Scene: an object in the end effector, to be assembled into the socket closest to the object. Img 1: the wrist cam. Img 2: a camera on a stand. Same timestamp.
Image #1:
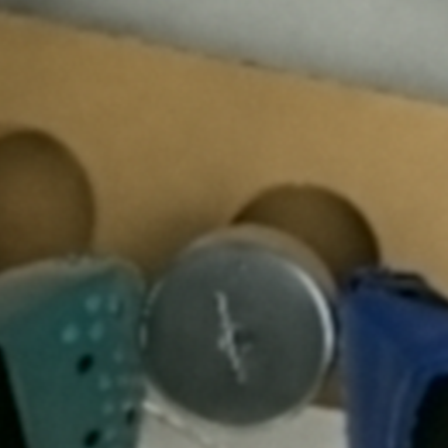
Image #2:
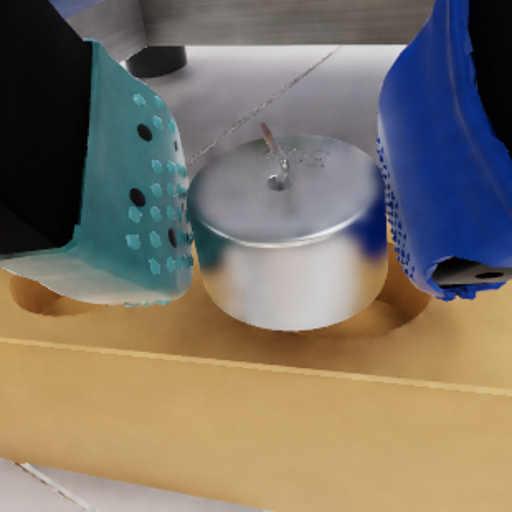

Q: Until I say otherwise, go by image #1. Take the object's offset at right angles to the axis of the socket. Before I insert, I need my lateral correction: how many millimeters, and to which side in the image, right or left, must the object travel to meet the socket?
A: 5.9 mm, right
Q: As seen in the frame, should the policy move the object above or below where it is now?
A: Above
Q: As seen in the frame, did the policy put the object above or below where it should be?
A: Below
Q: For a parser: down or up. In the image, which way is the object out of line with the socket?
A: down
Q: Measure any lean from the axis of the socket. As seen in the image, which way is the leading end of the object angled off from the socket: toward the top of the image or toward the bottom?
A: top
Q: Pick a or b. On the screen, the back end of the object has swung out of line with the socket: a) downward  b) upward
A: a
